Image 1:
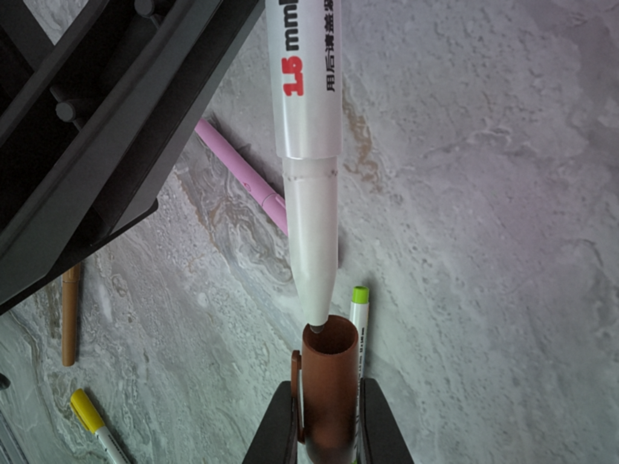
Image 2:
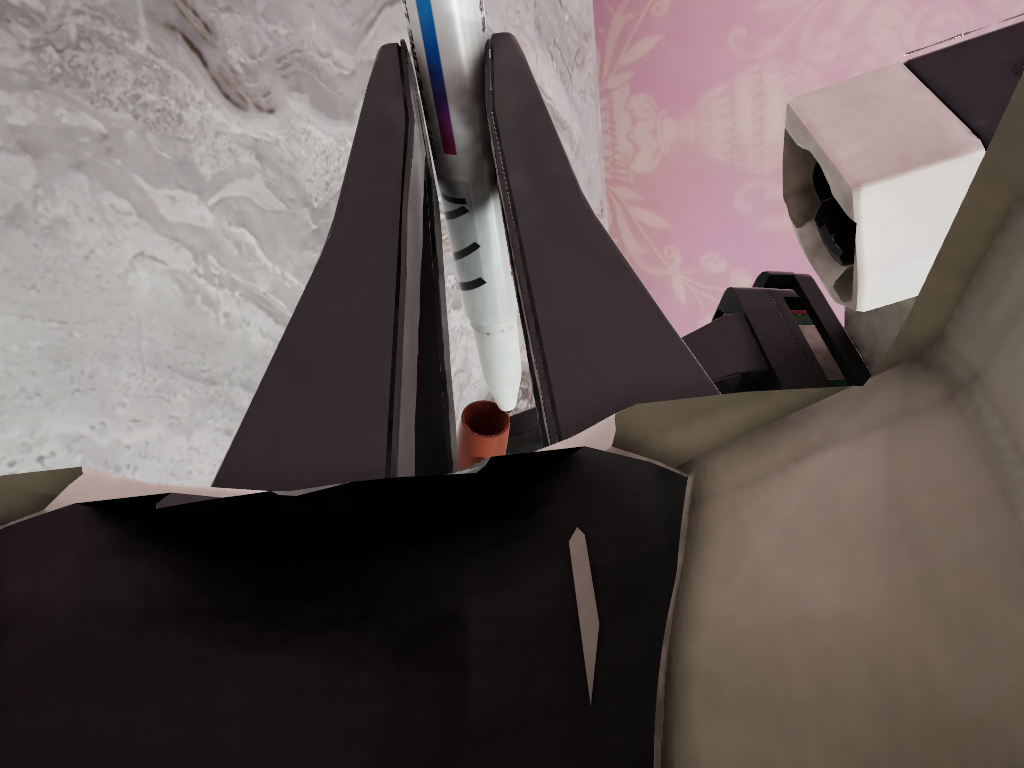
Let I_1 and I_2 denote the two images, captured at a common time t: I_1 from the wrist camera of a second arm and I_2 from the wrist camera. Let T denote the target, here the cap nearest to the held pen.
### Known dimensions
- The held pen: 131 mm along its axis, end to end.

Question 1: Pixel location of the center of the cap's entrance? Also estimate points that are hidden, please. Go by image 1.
(330, 334)
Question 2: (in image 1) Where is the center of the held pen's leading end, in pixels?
(317, 332)
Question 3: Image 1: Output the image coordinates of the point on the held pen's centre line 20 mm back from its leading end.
(312, 225)
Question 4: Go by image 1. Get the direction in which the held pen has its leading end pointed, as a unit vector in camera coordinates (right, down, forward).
[0.05, 0.94, 0.34]
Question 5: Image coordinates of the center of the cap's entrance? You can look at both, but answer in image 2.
(485, 418)
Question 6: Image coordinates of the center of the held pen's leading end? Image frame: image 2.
(508, 411)
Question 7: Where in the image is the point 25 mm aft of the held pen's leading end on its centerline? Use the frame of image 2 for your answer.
(495, 331)
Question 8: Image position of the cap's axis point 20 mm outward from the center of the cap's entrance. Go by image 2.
(497, 353)
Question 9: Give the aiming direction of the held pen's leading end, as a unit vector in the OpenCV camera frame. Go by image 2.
[0.09, 0.63, 0.77]
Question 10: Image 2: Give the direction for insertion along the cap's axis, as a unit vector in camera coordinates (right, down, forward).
[-0.14, 0.67, 0.72]
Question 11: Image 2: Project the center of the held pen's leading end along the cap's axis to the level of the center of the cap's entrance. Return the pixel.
(505, 426)
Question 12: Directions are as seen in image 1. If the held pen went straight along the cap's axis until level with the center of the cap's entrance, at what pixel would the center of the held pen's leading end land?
(317, 350)
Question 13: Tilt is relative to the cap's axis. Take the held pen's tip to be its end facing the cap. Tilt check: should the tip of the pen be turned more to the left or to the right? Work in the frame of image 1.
left
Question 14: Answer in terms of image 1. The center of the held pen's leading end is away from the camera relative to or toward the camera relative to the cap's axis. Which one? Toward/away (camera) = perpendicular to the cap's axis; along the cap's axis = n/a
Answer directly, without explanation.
toward
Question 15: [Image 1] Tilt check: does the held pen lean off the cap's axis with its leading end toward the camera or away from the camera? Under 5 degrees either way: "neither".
toward
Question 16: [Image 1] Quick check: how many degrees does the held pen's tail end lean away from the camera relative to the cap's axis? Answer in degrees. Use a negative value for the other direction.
14
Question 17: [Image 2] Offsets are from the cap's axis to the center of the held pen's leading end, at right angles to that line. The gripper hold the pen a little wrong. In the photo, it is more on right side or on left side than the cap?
Right side
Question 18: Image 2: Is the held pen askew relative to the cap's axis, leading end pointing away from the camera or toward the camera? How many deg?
6 degrees away
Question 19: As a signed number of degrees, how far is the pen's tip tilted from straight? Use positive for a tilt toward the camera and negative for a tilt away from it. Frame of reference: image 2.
-6°
